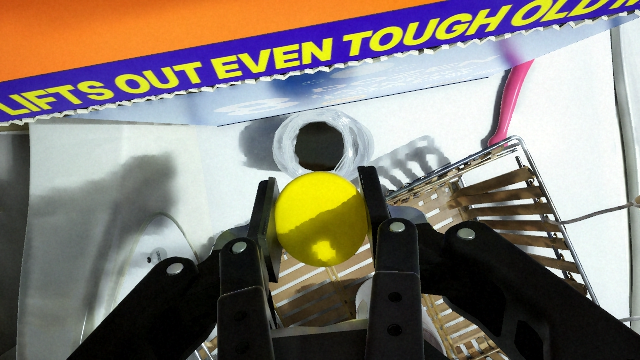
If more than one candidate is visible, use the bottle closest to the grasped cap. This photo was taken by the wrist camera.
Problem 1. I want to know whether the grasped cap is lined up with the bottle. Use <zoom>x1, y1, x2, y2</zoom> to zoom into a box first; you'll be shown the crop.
<zoom>150, 40, 470, 360</zoom>
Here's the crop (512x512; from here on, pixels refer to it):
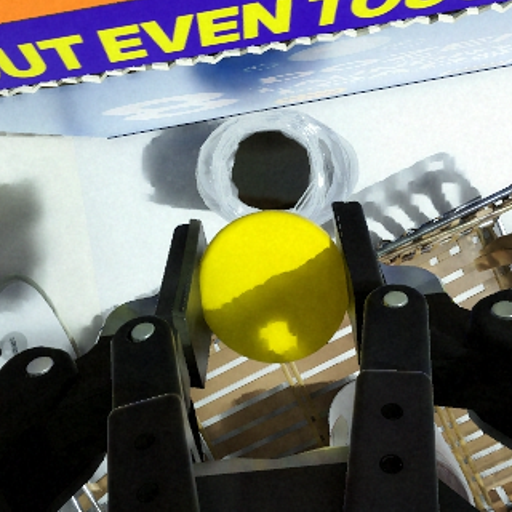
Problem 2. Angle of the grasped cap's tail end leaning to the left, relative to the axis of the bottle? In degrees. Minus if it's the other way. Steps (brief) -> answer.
Leading end at (275, 280)
10 mm back along its center line: (273, 284)
If it were straight, that would be at (274, 289)
The difference has a component of 0.9 px to the left
At about 4.26 px/mm, that's 0.9 / 4.26 = 0.2 mm
Its tail end leans asin(0.2 / 10) = 1° that way, so its leading end points to the right
So: 1
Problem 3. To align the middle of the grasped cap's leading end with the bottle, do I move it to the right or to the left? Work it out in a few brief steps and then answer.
Leading end at (275, 280), bottle at (267, 172)
Gap along the axis ≈ 29.0 mm
Pushed straight on, it lands at (279, 261)
Its miss has a component of 12.1 px to the right
Scale that way ≈ 3.41 px/mm
Offset = 12.1 / 3.41 = 3.5 mm
So: Left
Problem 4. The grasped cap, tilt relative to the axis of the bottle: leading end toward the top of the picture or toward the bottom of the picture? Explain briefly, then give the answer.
Leading end at (275, 280)
10 mm back along its center line: (273, 284)
If it were straight, that would be at (274, 289)
The difference has a component of 4.7 px toward the top of the picture
At about 4.2 px/mm, that's 4.7 / 4.2 = 1.1 mm
Its tail end leans asin(1.1 / 10) = 6° that way, so its leading end points toward the bottom of the picture
So: Down
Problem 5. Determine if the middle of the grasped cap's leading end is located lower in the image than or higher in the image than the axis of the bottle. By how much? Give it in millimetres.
Lower, 26.2 mm
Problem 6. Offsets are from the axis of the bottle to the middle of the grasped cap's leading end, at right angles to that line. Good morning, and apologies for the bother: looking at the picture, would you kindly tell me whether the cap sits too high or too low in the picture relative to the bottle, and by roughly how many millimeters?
Too low, by 26.2 mm
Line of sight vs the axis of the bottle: 3°
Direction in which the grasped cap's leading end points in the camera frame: [0.06, 0.00, 1.00]
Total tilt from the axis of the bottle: 6°
